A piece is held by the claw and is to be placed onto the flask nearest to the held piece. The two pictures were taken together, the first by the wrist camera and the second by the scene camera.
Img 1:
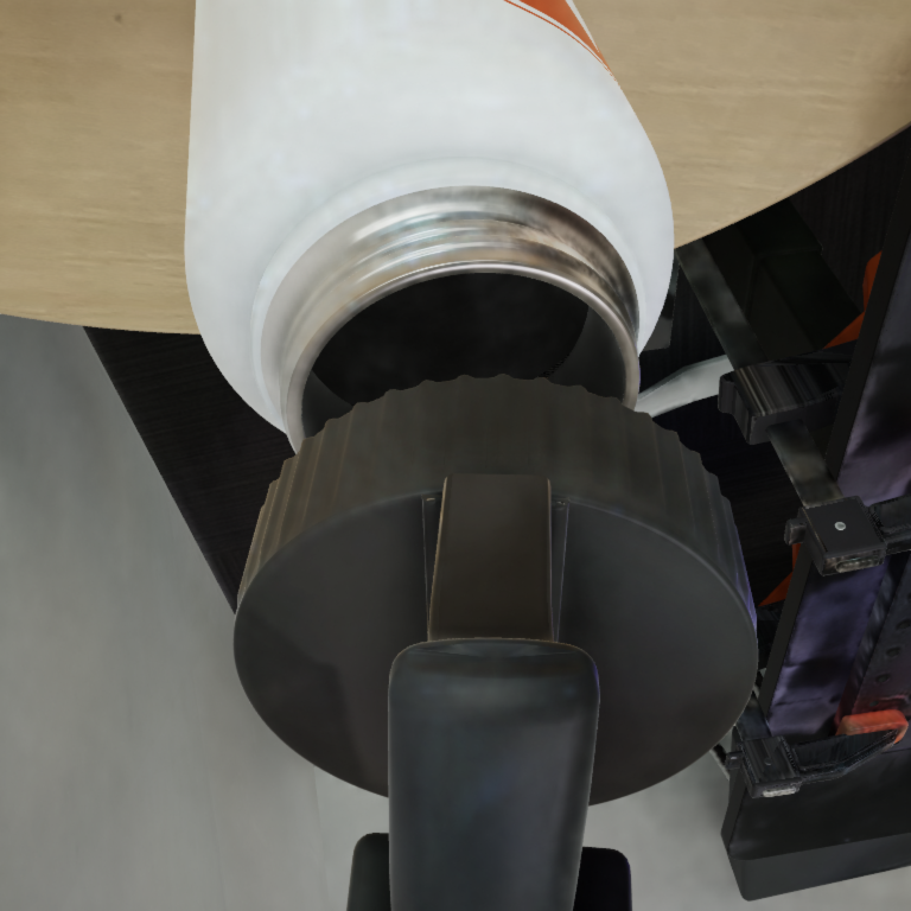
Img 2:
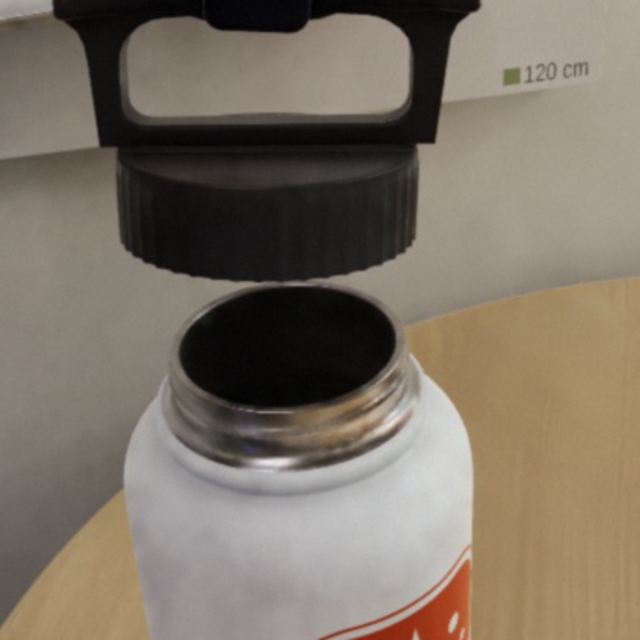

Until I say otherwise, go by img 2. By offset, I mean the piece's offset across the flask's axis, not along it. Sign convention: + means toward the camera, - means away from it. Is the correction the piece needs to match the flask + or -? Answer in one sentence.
The correction is +.
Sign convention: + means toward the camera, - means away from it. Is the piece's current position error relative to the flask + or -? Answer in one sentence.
The error is -.
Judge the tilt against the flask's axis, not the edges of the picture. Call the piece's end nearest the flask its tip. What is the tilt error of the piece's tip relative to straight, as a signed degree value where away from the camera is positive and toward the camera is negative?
-11°
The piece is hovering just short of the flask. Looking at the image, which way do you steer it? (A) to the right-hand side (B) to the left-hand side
A
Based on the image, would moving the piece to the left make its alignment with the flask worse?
Yes
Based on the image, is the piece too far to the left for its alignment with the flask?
Yes
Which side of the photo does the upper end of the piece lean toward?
The right.
